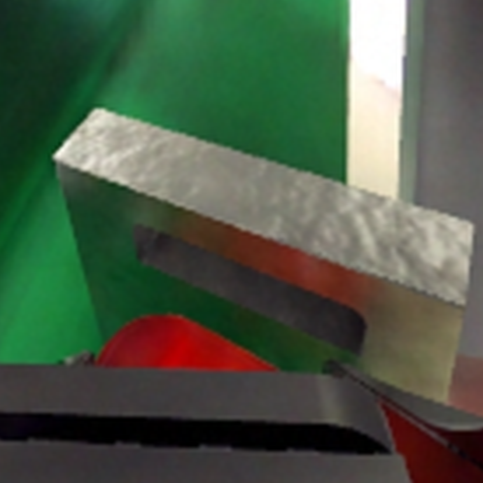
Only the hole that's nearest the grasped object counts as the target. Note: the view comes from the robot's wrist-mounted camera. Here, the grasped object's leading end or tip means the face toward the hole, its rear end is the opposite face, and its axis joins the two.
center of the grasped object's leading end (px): (239, 357)
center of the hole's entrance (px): (239, 284)
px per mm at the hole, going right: 4.4
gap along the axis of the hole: 8.6 mm
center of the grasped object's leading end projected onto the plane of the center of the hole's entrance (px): (252, 323)
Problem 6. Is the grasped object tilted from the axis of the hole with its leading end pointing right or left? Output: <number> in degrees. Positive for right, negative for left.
1
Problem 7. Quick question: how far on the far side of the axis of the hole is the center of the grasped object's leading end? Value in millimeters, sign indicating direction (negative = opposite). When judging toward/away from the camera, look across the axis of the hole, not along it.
12.2
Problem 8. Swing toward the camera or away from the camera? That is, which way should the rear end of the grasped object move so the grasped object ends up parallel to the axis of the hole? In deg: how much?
0 degrees
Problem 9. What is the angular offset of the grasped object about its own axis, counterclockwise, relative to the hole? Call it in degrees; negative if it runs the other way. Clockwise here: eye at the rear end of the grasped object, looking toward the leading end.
-8
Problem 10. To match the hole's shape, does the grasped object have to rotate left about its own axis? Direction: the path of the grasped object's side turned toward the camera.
yes
